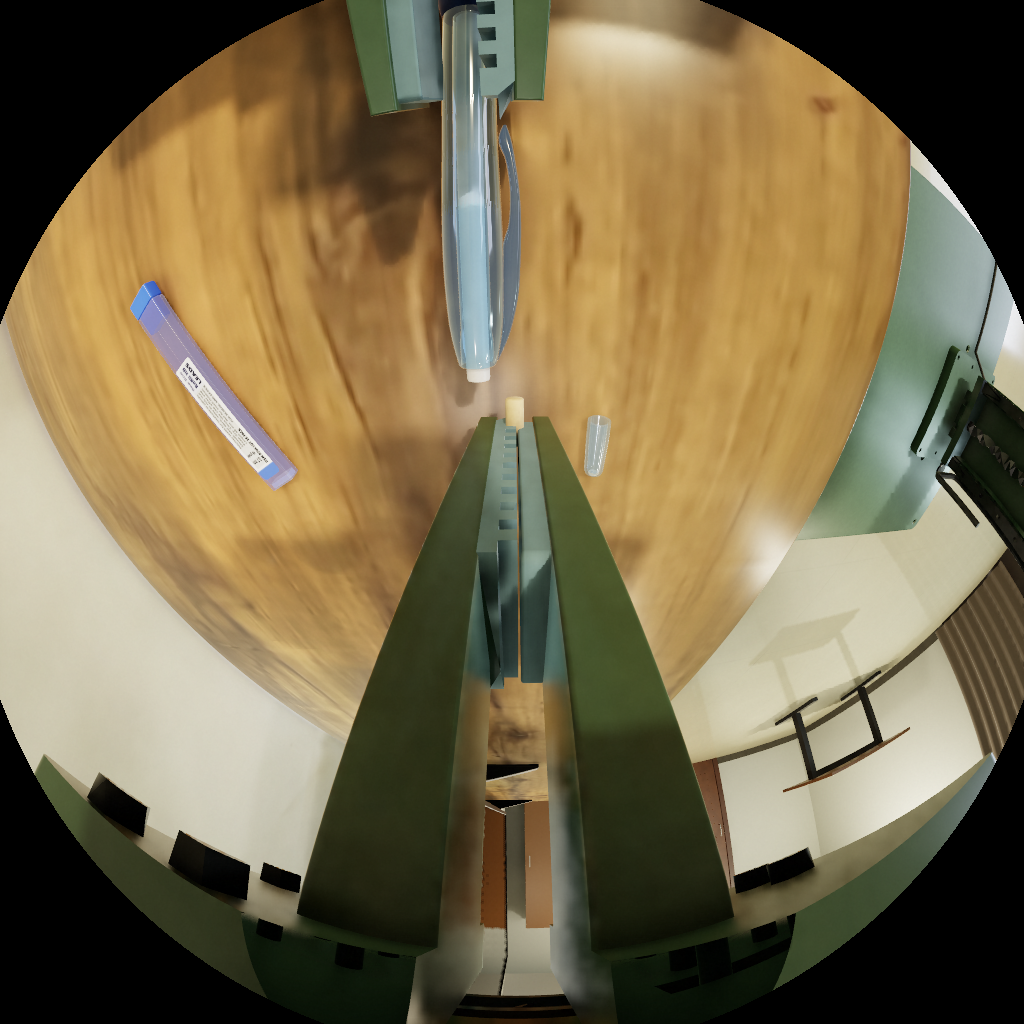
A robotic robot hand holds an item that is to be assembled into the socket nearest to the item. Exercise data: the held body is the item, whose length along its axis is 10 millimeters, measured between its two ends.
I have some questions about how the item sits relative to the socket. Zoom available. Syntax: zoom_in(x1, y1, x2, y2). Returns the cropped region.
zoom_in(440, 340, 580, 480)
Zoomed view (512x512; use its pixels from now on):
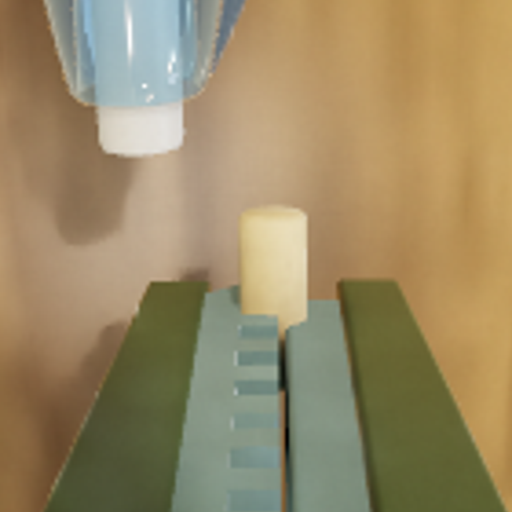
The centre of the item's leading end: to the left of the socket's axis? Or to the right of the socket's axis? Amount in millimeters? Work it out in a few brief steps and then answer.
Leading end at (272, 211), socket at (141, 143)
Gap along the axis ≈ 4.1 mm
Pushed straight in, it lands at (270, 137)
Its miss has a component of 129.2 px right
Scale that way ≈ 19.65 px/mm
Offset = 129.2 / 19.65 = 6.6 mm
Final answer: Right, 6.6 mm
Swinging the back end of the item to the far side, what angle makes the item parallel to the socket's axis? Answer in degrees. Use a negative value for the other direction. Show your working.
Leading end at (272, 211)
10 mm back along its center line: (274, 390)
If it were straight, that would be at (275, 381)
The difference has a component of 11.5 px to the near side
At about 8.22 px/mm, that's 11.5 / 8.22 = 1.4 mm
Its back end leans asin(1.4 / 10) = 8° that way, so its leading end points to the far side
Final answer: 8
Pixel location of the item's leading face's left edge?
(238, 212)
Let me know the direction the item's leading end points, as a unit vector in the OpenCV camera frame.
[-0.02, -0.87, -0.48]
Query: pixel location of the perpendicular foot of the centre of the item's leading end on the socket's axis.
(146, 217)
